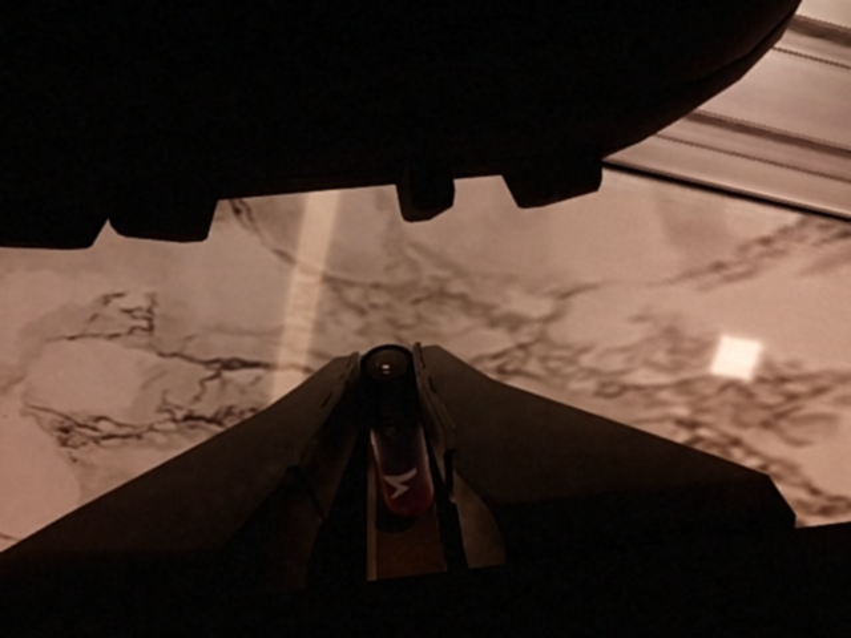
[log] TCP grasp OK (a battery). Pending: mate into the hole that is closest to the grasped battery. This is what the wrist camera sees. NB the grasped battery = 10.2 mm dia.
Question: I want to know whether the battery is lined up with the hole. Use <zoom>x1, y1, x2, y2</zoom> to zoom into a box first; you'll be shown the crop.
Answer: <zoom>330, 420, 530, 620</zoom>
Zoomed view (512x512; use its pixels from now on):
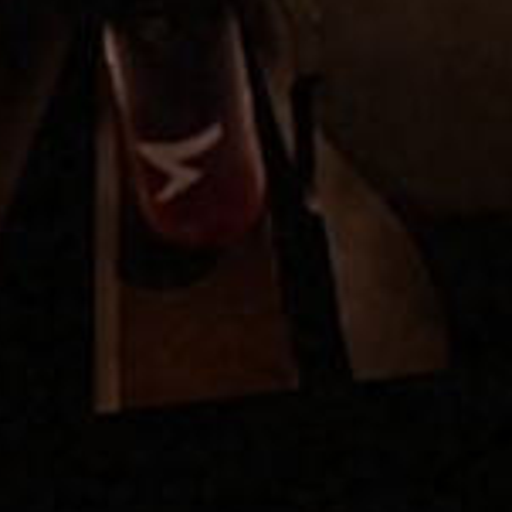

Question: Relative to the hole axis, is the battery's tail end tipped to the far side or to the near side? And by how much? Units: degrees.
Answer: near side, 1 degree

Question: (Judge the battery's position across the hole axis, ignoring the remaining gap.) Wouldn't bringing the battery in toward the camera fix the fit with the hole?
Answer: No

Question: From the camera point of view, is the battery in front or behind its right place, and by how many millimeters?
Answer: In front, 2.0 mm

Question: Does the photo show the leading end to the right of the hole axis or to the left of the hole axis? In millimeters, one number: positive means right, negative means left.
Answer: 3.7

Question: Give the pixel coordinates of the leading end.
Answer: [202, 198]

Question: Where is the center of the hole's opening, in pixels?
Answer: [164, 226]

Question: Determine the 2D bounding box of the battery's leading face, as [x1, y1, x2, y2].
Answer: [142, 146, 262, 254]

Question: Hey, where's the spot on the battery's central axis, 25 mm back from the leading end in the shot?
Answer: [173, 19]

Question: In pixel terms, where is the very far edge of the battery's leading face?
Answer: [190, 147]

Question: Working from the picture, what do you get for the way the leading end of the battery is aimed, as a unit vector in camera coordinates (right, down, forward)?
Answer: [0.07, 0.71, 0.70]

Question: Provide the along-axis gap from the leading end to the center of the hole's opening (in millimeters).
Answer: 6.1 mm

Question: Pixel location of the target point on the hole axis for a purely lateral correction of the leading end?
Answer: [155, 188]

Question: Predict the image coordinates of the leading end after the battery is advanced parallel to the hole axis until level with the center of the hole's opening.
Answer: [209, 236]
